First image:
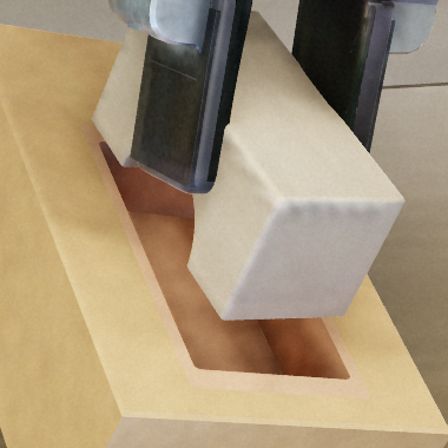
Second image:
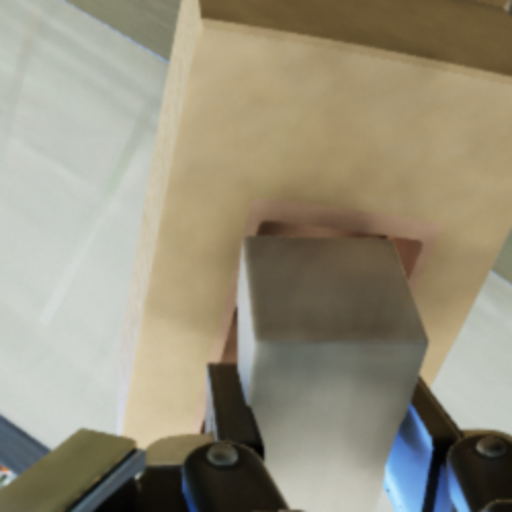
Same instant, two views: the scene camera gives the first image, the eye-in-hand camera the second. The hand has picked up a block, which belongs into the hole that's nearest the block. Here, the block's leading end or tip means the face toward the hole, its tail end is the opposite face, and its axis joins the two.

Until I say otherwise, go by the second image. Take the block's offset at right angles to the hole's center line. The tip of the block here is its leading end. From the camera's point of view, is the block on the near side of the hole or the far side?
The near side.

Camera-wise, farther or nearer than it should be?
Nearer

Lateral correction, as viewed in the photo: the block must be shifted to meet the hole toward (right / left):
Right

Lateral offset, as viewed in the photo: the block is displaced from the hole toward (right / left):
Left

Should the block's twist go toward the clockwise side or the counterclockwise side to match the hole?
clockwise

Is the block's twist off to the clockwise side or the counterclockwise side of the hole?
counterclockwise

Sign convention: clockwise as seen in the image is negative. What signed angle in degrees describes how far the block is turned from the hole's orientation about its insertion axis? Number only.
8

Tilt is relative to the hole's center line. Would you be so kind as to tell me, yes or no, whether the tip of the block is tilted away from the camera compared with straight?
Yes

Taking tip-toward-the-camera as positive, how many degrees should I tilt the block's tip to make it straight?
2 degrees

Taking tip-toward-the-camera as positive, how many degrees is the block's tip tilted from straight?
-2 degrees
